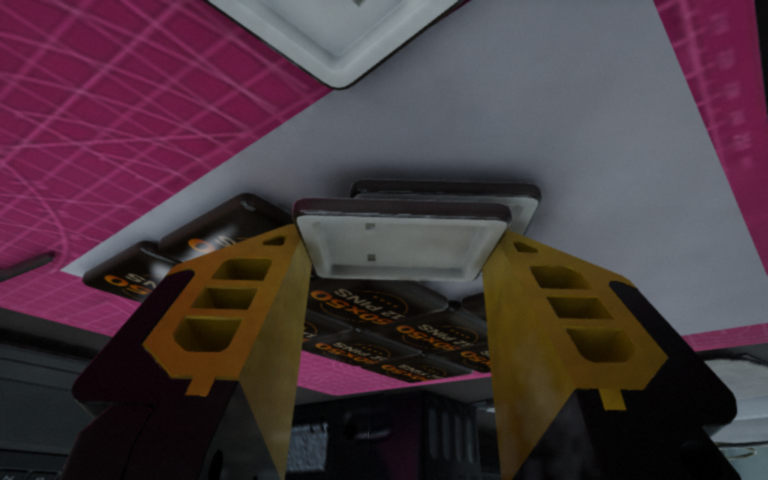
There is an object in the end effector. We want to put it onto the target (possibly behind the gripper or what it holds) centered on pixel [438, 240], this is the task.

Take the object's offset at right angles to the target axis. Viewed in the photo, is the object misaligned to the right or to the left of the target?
Left
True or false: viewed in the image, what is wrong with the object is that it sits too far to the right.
False
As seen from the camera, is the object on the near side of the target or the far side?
near
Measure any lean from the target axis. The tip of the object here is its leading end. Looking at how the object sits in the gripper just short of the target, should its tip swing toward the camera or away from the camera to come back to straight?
Its tip should swing 7° away from the camera.
